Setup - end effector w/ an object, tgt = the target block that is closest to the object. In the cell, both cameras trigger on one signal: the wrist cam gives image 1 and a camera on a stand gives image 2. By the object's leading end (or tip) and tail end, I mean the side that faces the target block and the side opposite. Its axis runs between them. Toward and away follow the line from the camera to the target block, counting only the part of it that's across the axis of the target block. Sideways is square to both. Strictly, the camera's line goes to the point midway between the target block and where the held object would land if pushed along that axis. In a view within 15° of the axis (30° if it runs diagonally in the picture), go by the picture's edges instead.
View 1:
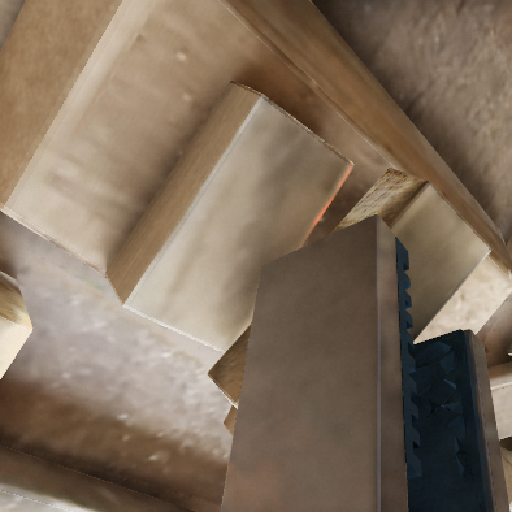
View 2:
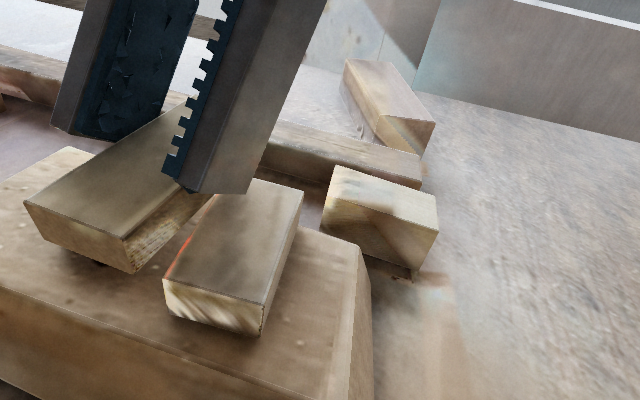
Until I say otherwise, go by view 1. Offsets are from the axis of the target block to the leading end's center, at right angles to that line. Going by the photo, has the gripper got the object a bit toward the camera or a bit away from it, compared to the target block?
A bit away from the camera, 21.2 mm.
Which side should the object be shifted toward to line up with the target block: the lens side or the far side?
the lens side
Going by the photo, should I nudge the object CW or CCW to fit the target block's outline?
Nudge it 14° CCW.
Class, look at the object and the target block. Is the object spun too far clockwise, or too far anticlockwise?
clockwise
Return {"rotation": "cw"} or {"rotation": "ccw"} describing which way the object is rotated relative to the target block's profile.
{"rotation": "cw"}
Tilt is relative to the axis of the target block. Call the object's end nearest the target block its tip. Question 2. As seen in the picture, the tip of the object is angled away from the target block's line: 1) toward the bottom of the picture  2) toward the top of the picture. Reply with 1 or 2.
1
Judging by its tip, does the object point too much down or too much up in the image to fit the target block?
down
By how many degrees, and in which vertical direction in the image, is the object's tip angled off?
5° down
